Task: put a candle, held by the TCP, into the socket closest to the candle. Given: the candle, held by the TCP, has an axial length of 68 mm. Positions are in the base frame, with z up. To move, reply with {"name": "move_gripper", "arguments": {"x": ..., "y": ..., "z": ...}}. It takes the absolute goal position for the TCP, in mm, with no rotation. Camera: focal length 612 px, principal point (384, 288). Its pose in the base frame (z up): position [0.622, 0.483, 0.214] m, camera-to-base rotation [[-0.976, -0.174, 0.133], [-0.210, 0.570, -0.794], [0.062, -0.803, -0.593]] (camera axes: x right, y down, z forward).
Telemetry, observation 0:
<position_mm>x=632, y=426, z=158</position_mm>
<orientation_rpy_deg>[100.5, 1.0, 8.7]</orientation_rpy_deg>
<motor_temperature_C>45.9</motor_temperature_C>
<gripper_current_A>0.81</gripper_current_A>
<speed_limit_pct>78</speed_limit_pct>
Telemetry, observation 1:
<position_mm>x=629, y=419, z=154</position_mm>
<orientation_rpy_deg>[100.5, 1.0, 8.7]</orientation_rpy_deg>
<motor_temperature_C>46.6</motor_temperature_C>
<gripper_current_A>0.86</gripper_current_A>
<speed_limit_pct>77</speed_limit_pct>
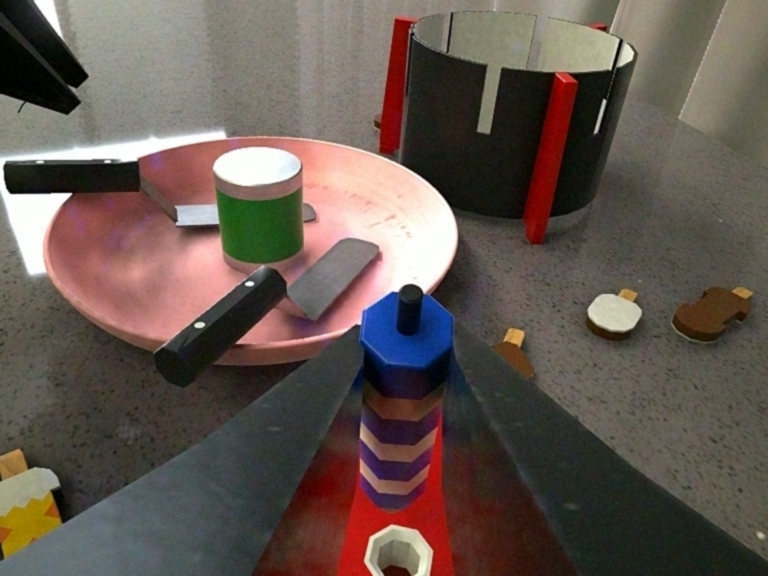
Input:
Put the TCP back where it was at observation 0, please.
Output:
{"name": "move_gripper", "arguments": {"x": 632, "y": 426, "z": 158}}
